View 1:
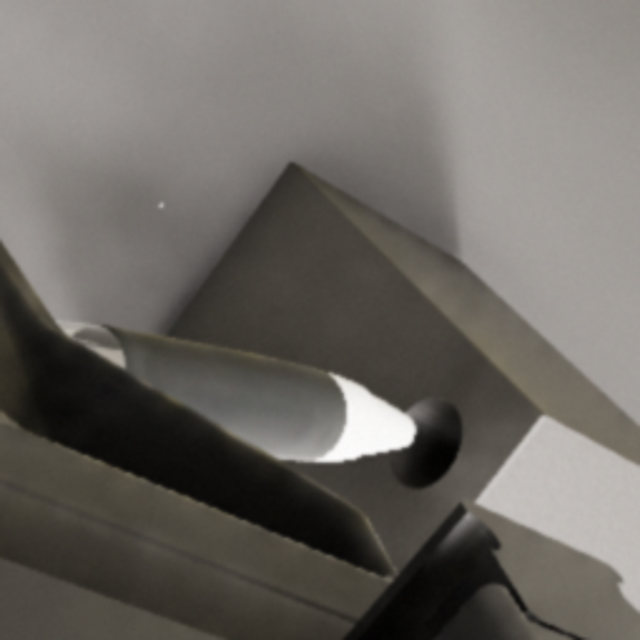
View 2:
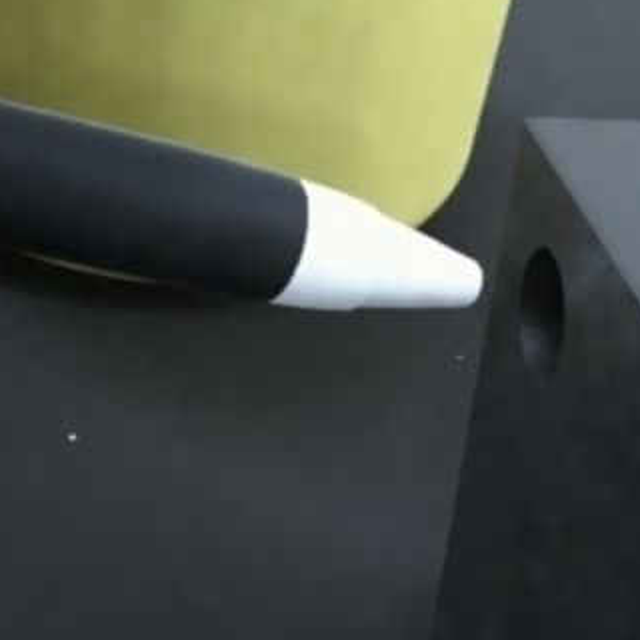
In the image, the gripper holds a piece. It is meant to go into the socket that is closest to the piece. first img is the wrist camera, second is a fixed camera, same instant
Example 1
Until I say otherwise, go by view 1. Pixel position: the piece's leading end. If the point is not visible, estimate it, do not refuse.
(403, 431)
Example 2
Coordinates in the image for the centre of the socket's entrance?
(425, 442)
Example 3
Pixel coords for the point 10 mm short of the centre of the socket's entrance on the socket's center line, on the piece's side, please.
(370, 415)
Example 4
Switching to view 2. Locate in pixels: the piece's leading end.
(471, 284)
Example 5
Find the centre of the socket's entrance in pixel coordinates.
(541, 315)
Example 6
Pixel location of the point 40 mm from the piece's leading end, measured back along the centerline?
(18, 177)
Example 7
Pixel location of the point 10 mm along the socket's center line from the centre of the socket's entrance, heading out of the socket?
(430, 315)
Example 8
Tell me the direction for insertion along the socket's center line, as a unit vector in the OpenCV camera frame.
[0.92, 0.03, 0.39]
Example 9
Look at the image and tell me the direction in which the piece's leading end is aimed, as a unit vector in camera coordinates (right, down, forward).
[0.80, 0.24, 0.56]
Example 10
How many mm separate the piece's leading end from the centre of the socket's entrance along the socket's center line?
6.5 mm
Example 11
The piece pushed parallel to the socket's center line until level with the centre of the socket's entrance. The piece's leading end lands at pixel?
(543, 285)
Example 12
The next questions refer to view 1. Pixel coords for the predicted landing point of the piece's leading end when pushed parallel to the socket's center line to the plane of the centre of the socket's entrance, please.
(438, 449)
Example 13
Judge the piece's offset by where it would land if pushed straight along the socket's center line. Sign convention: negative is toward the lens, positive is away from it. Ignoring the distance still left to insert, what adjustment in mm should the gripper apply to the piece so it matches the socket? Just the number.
2.7
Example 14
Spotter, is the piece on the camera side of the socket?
Yes
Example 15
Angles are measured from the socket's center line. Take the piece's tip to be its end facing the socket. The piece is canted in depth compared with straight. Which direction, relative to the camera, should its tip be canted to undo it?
Toward the camera
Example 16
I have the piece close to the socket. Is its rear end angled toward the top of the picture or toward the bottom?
Bottom
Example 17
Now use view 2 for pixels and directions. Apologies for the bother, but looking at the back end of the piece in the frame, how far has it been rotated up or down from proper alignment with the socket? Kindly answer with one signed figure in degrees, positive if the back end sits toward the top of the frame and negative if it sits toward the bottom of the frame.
+11°
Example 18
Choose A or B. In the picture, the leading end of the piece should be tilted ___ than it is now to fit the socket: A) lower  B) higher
B
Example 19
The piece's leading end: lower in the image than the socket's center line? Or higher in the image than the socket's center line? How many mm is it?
higher, 2.6 mm
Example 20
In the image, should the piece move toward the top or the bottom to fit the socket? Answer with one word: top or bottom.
bottom
